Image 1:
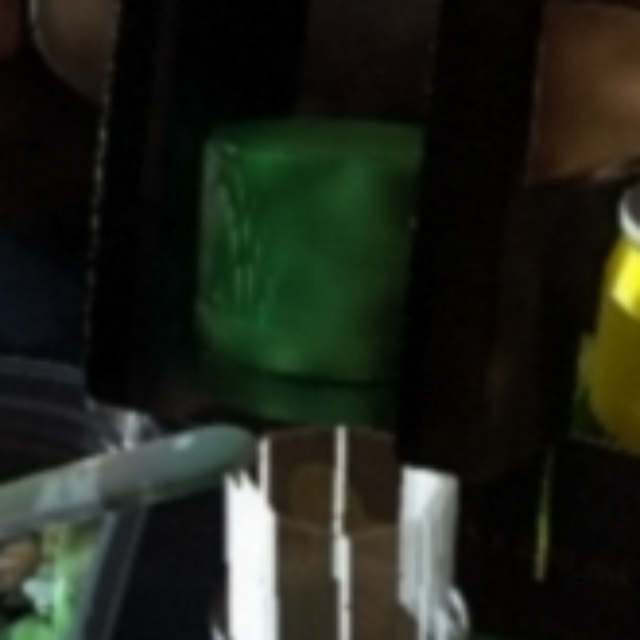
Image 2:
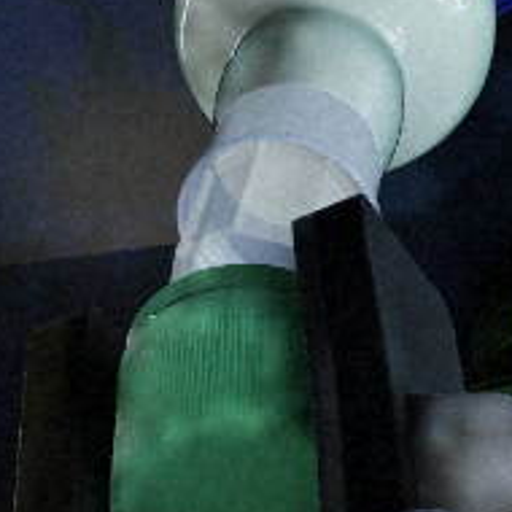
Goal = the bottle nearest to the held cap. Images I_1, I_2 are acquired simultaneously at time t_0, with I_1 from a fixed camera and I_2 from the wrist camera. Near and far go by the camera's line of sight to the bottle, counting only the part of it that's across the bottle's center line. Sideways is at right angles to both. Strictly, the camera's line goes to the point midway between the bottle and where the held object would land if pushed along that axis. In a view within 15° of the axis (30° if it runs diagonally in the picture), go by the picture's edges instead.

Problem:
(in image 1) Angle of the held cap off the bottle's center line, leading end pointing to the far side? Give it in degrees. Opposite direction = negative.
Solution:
-10
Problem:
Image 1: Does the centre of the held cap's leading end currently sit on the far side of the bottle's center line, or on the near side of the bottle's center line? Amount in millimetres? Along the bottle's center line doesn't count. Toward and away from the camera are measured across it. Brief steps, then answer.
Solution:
Image 1: leading end at (342, 382), bottle at (343, 478)
Image 2: leading end at (247, 354), bottle at (255, 300)
Let g be the gap along the axis, d the offset away from image 1's camera, and s the offset to the right in image 1
s ≈ -0.4 mm
In image 1 it looks 8.1 mm out along the axis: 0.86 g + 0.5 d = 8.1
In image 2 it looks 0.6 mm across the axis (right is positive): 0.92 d - 0.39 s = 0.6
Solving: g = 9.1 mm, d = 0.5 mm
So: Far side, 0.5 mm
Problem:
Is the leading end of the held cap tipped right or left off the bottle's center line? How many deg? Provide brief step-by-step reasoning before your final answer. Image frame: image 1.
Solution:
Leading end at (342, 382)
20 mm back along its center line: (351, 150)
If it were straight, that would be at (357, 161)
The difference has a component of 7.6 px left
At about 11.83 px/mm, that's 7.6 / 11.83 = 0.6 mm
Its rear end leans asin(0.6 / 20) = 2° that way, so its leading end points right
So: Right, 2°
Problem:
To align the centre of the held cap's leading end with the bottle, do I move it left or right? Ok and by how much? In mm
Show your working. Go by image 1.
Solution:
Leading end at (342, 382), bottle at (343, 478)
Gap along the axis ≈ 9.1 mm
Pushed straight on, it lands at (338, 475)
Its miss has a component of 4.9 px left
Scale that way ≈ 11.09 px/mm
Offset = 4.9 / 11.09 = 0.4 mm
So: Right, 0.4 mm
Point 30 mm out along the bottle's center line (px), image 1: (363, 153)
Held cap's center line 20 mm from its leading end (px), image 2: (246, 507)
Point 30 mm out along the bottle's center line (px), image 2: (200, 500)
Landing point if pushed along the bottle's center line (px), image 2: (261, 300)
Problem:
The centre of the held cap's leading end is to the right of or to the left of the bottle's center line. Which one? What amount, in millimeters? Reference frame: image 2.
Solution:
Right, 0.6 mm
